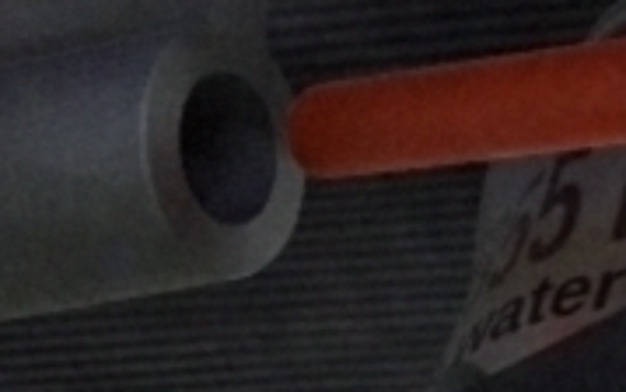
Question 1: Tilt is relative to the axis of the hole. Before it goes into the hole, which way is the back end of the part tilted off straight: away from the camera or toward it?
The back end is tilted 18° toward the camera.
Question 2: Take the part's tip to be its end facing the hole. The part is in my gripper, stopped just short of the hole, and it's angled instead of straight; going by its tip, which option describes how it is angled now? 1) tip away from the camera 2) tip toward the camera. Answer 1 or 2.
1
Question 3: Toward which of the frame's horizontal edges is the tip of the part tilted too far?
Toward the top edge
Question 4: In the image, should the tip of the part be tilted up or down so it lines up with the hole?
down
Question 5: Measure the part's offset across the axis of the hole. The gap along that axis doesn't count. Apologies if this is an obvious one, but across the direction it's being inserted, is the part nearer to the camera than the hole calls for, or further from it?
further
